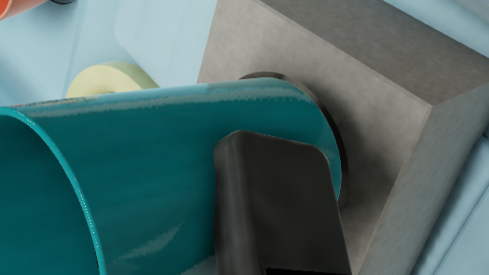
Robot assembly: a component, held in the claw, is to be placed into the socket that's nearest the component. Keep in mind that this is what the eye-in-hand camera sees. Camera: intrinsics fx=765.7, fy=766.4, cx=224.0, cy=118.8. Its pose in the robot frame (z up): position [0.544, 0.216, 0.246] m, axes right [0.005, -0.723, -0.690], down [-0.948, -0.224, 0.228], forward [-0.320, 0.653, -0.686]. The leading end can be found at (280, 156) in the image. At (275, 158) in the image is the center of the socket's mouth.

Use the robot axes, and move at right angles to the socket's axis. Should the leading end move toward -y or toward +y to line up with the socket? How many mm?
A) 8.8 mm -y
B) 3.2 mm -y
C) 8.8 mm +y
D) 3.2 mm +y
C

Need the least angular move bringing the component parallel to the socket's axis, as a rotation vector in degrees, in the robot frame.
[4, 0, 0]

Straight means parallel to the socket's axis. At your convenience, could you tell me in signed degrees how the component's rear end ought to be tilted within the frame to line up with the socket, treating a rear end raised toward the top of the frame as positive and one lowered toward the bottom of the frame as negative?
-2°

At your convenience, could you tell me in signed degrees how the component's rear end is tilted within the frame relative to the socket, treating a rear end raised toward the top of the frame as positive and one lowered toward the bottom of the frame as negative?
+2°

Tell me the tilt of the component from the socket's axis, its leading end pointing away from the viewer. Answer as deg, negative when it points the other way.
-3

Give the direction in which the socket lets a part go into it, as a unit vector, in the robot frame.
[0.00, 0.00, -1.00]

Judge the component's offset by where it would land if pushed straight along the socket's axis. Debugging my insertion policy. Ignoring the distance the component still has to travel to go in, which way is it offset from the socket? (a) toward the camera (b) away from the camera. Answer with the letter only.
a

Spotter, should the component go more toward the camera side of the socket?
No

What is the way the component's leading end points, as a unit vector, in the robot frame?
[0.00, -0.07, -1.00]

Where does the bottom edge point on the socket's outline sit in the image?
(309, 240)

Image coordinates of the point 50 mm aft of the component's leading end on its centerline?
(46, 238)

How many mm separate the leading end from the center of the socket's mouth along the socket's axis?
9.3 mm

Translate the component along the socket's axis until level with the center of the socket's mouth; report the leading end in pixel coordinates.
(310, 144)
